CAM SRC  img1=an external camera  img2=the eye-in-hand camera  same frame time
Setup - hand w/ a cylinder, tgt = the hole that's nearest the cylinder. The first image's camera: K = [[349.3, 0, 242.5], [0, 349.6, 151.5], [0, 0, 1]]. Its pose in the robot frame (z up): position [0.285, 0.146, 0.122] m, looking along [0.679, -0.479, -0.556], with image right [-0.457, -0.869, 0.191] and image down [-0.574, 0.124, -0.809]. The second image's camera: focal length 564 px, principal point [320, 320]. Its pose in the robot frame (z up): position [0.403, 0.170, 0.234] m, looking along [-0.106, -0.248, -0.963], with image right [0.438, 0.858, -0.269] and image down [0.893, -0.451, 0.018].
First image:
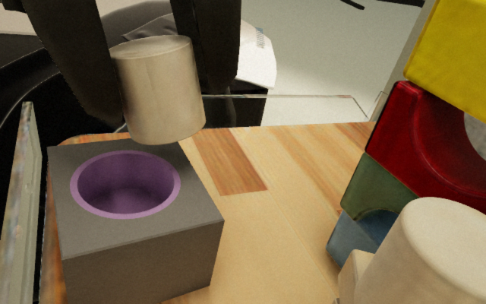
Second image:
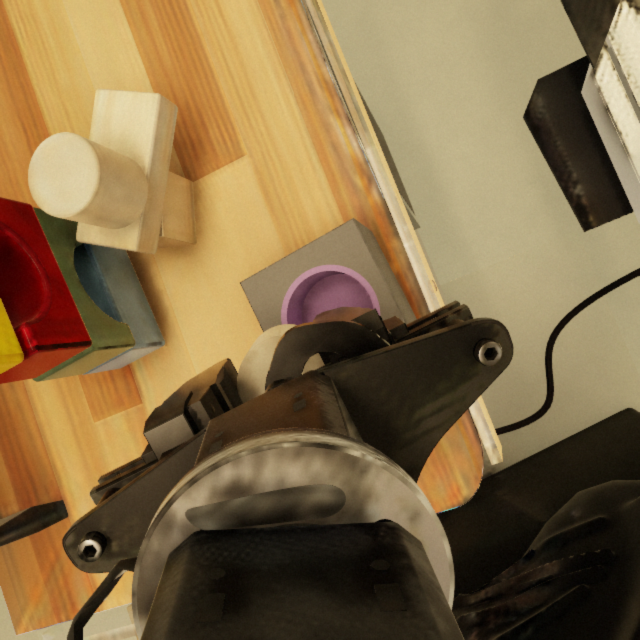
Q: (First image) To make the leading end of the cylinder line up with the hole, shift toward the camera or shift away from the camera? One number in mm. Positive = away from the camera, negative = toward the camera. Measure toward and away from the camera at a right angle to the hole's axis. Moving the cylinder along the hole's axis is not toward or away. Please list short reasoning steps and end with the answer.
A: The first image: leading end at [168, 127], hole at [127, 180]
The second image: leading end at [288, 365], hole at [329, 316]
Let g be the gap along the axis, d the offset away from the first image's camera, and s the offset to the right in the first image
s ≈ 13.3 mm
In the first image it looks 19.8 mm out along the axis: 0.76 g + 0.65 d - 0.04 s = 19.8
In the second image it looks 16.2 mm across the axis (down is positive): 0.99 d + 0.13 s = 16.2
Solving: g = 14.3 mm, d = 14.6 mm
So: -14.6
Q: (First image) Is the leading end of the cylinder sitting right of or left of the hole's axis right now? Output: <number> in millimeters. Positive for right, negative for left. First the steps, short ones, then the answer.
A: Leading end at [168, 127], hole at [127, 180]
Gap along the axis ≈ 14.4 mm
Pushed straight in, it lands at [165, 157]
Its miss has a component of 36.8 px right
Scale that way ≈ 2.76 px/mm
Offset = 36.8 / 2.76 = 13.3 mm
So: +13.3
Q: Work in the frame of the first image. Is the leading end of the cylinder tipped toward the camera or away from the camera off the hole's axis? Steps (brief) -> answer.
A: If it were straight, the cylinder would be seen about 58° from end-on
It's seen about 66° from end-on
Its tail end leans 66 - 58 = 8° away from the camera, so its leading end points toward the camera
So: Toward
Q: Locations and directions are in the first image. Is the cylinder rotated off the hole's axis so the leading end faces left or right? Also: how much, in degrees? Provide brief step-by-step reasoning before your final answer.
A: Leading end at [168, 127]
30 mm back along its center line: [148, 45]
If it were straight, that would be at [175, 48]
The difference has a component of 26.3 px left
At about 3.14 px/mm, that's 26.3 / 3.14 = 8.4 mm
Its tail end leans asin(8.4 / 30) = 16° that way, so its leading end points right
So: Right, 16°
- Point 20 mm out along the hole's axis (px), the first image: [128, 133]
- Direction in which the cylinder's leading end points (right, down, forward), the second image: [-0.03, -0.09, 1.00]
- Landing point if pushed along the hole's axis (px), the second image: [301, 361]
